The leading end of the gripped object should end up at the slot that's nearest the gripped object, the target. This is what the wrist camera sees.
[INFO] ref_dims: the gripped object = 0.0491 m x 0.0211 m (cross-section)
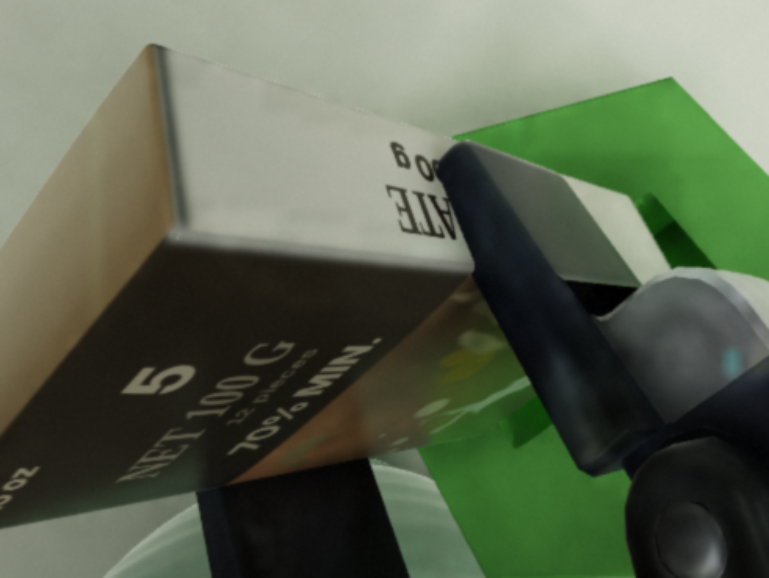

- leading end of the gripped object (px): [551, 316]
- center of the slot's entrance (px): [582, 318]
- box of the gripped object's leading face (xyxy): [446, 189, 686, 436]
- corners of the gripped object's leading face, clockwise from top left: [446, 337], [627, 189], [686, 291], [480, 436]
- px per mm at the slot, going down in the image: 5.5
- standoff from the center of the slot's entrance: 8.9 mm
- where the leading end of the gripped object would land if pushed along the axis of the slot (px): [569, 317]

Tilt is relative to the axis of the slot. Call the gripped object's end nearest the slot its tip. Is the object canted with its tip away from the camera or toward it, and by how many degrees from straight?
Tip toward the camera, 14°

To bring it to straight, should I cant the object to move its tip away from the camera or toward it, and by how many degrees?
Tip away from the camera, 14°

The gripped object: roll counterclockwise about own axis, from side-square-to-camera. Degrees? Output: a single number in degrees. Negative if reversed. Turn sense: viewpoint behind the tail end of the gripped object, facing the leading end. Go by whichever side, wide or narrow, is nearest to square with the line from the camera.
+32

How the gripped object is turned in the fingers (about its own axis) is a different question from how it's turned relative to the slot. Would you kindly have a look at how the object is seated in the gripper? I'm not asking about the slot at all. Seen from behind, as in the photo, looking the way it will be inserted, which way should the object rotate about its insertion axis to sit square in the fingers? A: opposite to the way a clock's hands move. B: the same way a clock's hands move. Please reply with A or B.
A

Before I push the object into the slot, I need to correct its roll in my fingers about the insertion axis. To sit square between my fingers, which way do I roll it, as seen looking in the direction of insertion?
Counterclockwise

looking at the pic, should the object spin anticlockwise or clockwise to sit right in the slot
anticlockwise

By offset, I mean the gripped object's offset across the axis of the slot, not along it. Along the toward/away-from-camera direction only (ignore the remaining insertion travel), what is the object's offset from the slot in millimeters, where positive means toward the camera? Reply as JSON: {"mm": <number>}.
{"mm": -2.6}

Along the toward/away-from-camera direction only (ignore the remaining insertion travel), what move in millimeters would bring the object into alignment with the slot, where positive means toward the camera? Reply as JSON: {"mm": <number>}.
{"mm": 2.6}
